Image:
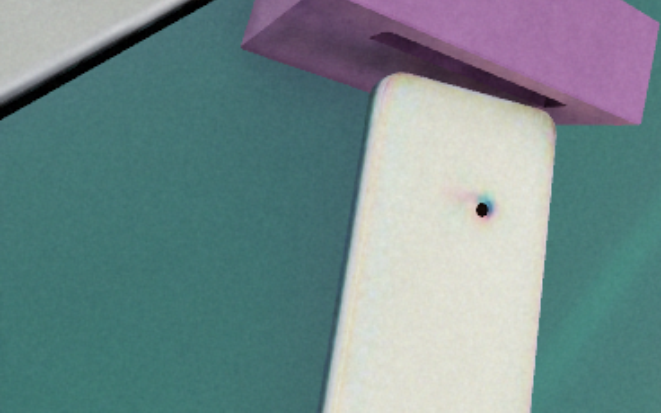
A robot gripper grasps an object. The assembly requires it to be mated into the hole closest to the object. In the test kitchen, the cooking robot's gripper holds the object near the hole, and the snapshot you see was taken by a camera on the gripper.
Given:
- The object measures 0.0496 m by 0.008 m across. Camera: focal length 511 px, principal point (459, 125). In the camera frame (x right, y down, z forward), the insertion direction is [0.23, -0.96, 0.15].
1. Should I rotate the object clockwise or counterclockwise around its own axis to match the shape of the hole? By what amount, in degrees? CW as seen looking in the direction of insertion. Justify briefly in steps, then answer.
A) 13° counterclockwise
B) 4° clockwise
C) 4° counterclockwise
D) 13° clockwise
Across its leading end, its midline runs from (387, 70) to (545, 113)
Matched to the hole, that would run from (390, 69) to (541, 113)
So it's rolled about 4° counterclockwise
Answer: B
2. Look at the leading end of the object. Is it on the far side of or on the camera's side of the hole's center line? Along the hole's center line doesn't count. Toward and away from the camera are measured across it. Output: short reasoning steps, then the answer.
Leading end at (473, 93), hole at (477, 74)
Gap along the axis ≈ 2.9 mm
Pushed straight in, it lands at (475, 82)
Its miss has a component of 7.7 px away from the camera
Scale that way ≈ 1.01 px/mm
Offset = 7.7 / 1.01 = 7.6 mm
Answer: Far side
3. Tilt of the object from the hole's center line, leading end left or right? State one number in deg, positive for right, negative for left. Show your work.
Leading end at (473, 93)
50 mm back along its center line: (446, 304)
If it were straight, that would be at (424, 299)
The difference has a component of 22.7 px right
At about 4.35 px/mm, that's 22.7 / 4.35 = 5.2 mm
Its rear end leans asin(5.2 / 50) = 6° that way, so its leading end points left
Answer: -6
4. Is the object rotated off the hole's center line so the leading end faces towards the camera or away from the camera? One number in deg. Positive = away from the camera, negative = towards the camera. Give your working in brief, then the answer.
If it were straight, the object would be seen about 78° from end-on
It's seen about 76° from end-on
Its rear end leans 78 - 76 = 2° towards the camera, so its leading end points away from the camera
Answer: 2
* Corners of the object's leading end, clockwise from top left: (381, 73), (394, 66), (554, 111), (536, 114)
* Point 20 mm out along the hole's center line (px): (457, 158)
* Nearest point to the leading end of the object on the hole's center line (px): (474, 86)
